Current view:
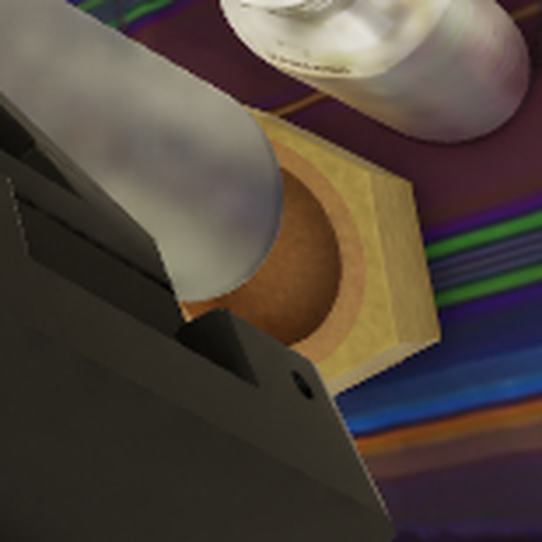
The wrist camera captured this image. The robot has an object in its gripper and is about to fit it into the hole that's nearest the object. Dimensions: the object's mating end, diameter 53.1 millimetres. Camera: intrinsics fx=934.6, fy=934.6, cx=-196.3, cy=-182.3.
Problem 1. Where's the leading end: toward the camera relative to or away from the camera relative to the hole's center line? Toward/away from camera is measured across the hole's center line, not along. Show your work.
Leading end at (180, 187), hole at (243, 247)
Gap along the axis ≈ 83.4 mm
Pushed straight in, it lands at (299, 208)
Its miss has a component of 59.5 px toward the camera
Scale that way ≈ 3.36 px/mm
Offset = 59.5 / 3.36 = 17.7 mm
=> Toward
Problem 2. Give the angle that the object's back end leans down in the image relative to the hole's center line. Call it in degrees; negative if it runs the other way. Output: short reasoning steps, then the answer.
Leading end at (180, 187)
50 mm back along its center line: (64, 138)
If it were straight, that would be at (79, 170)
The difference has a component of 31.3 px up in the image
At about 4.74 px/mm, that's 31.3 / 4.74 = 6.6 mm
Its back end leans asin(6.6 / 50) = 8° that way, so its leading end points down in the image
=> -8
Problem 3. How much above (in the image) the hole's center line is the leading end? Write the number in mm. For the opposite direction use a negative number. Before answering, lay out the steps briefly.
Leading end at (180, 187), hole at (243, 247)
Gap along the axis ≈ 83.4 mm
Pushed straight in, it lands at (299, 208)
Its miss has a component of 46.7 px up in the image
Scale that way ≈ 3.45 px/mm
Offset = 46.7 / 3.45 = 13.5 mm
=> 13.5
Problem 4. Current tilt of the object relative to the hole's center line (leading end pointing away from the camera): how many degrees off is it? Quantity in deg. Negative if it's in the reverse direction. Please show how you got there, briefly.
Leading end at (180, 187)
50 mm back along its center line: (64, 138)
If it were straight, that would be at (79, 170)
The difference has a component of 17.5 px away from the camera
At about 4.07 px/mm, that's 17.5 / 4.07 = 4.3 mm
Its back end leans asin(4.3 / 50) = 5° that way, so its leading end points toward the camera
=> -5
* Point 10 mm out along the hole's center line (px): (230, 246)
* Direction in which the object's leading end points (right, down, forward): [0.74, 0.43, 0.52]
